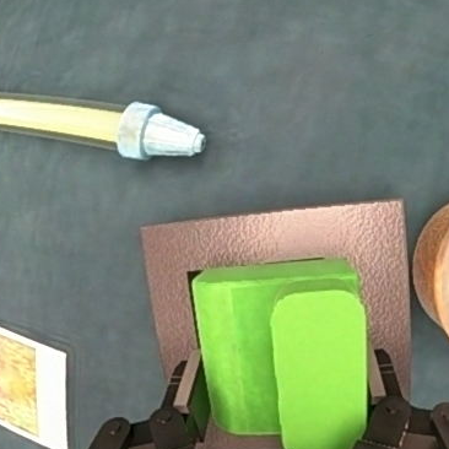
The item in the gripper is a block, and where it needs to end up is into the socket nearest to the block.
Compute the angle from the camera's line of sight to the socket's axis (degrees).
18°
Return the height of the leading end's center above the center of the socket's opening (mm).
5 mm
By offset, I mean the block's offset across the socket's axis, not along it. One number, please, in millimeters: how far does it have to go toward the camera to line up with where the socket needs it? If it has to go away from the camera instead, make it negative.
-5 mm
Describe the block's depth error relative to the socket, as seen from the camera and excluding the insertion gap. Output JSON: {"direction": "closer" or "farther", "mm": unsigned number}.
{"direction": "closer", "mm": 5}
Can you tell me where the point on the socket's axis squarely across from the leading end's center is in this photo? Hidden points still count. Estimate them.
(260, 335)
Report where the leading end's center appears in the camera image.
(281, 330)
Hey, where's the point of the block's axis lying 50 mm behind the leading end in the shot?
(273, 378)
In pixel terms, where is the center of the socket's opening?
(261, 332)
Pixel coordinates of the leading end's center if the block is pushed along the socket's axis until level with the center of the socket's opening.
(281, 327)
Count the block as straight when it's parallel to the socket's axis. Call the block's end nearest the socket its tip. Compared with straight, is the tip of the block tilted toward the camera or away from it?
The tip is tilted 2° toward the camera.
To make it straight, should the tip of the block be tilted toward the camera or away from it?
The tip should be tilted 2° away from the camera.
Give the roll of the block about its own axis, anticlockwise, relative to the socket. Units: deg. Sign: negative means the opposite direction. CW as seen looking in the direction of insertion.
-1
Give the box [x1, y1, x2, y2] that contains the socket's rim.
[186, 257, 334, 396]
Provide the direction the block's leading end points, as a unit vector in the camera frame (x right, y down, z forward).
[0.06, -0.19, 0.98]
